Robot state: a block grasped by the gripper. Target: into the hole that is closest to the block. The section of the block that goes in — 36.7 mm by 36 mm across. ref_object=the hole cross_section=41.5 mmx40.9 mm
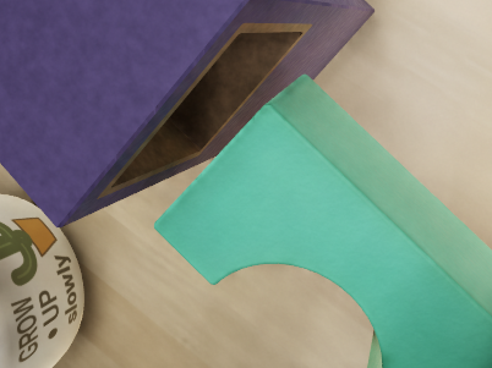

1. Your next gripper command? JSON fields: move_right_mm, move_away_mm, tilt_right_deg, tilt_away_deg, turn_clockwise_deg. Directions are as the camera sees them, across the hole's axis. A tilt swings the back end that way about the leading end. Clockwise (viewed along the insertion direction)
{"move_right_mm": 3.4, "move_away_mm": -3.8, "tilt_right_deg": -1, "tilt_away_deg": -7, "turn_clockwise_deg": 1}
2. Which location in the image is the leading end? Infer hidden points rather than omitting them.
(234, 142)
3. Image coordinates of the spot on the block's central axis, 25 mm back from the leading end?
(315, 221)
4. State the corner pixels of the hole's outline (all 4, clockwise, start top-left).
(239, 33), (304, 31), (200, 150), (110, 188)
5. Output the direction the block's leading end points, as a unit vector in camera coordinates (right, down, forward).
[-0.72, -0.69, 0.06]
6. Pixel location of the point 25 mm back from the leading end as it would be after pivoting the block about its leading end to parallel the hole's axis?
(314, 224)
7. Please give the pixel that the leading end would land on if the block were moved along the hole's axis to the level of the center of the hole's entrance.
(208, 115)
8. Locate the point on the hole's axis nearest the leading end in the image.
(243, 129)
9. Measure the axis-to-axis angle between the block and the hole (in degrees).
7
